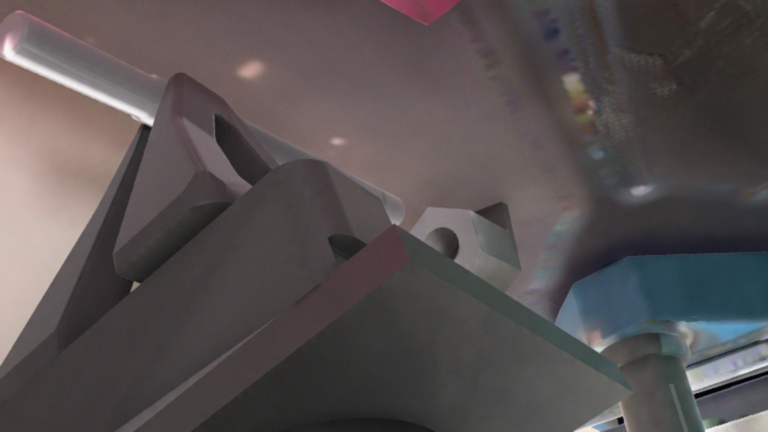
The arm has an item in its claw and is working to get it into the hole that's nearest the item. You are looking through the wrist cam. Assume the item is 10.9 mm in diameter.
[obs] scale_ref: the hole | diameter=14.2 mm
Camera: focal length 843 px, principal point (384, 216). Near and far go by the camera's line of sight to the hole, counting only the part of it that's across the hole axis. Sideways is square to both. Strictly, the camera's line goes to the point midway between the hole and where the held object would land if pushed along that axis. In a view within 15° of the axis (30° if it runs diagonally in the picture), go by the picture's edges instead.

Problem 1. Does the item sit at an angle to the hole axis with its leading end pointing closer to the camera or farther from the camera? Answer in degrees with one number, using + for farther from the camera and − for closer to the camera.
1
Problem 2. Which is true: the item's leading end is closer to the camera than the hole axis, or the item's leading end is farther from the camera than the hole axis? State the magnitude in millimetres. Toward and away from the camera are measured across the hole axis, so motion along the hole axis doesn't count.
farther, 7 mm
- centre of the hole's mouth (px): (440, 247)
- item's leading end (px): (391, 213)
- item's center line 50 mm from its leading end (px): (295, 168)
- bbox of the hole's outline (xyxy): [422, 227, 459, 268]
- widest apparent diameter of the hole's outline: 42 px
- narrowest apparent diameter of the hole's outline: 36 px
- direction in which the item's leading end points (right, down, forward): [0.53, 0.24, 0.81]
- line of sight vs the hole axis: 32 deg
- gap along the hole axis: 24 mm
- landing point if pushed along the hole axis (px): (427, 230)
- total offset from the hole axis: 8 mm
